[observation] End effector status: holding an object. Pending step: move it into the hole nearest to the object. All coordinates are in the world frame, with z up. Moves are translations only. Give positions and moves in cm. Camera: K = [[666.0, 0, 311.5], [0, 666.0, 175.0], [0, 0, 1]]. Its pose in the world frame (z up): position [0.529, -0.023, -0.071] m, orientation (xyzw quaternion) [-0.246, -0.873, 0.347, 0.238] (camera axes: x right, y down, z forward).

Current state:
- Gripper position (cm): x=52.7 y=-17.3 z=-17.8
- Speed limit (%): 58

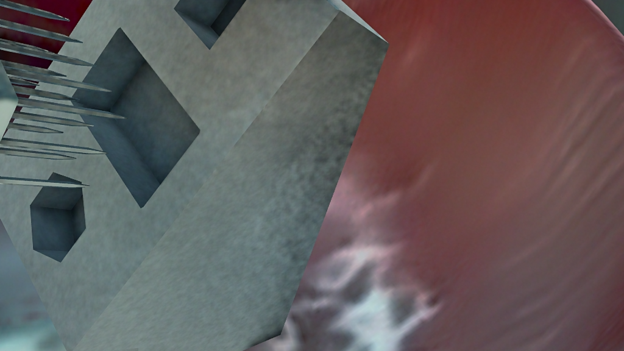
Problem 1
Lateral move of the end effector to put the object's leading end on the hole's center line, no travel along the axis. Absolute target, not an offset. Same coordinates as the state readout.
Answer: x=52.7 y=-17.3 z=-17.8

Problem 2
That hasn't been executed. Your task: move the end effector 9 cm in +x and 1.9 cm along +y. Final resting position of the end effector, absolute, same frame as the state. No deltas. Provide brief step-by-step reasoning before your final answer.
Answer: Now at x=52.7 y=-17.3 z=-17.8
Move by x=9.0 y=1.9 z=0.0
x: 52.7 + 9.0 = 61.7
y: -17.3 + 1.9 = -15.4
z: -17.8 + 0.0 = -17.8
=> x=61.7 y=-15.4 z=-17.8
